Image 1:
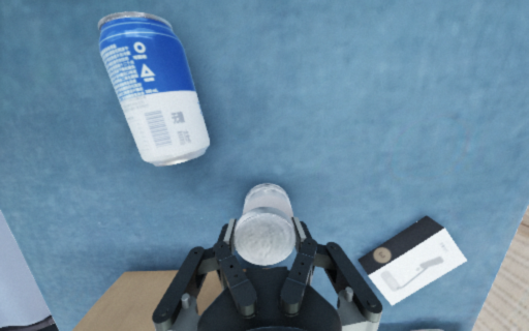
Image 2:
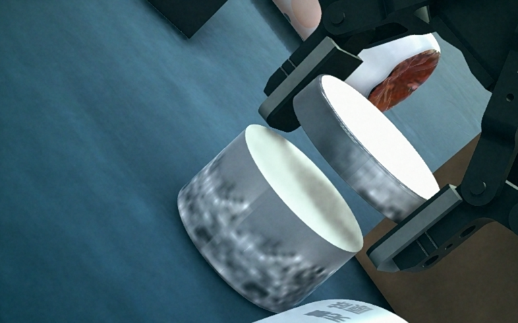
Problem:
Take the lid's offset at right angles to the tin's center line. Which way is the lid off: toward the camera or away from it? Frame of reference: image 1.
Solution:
Away from the camera, 3.7 mm.
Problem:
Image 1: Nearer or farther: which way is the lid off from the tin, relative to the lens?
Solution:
Farther
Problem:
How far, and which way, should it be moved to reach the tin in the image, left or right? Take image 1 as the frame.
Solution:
4.0 mm right
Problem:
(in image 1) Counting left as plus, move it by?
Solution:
-4.0 mm
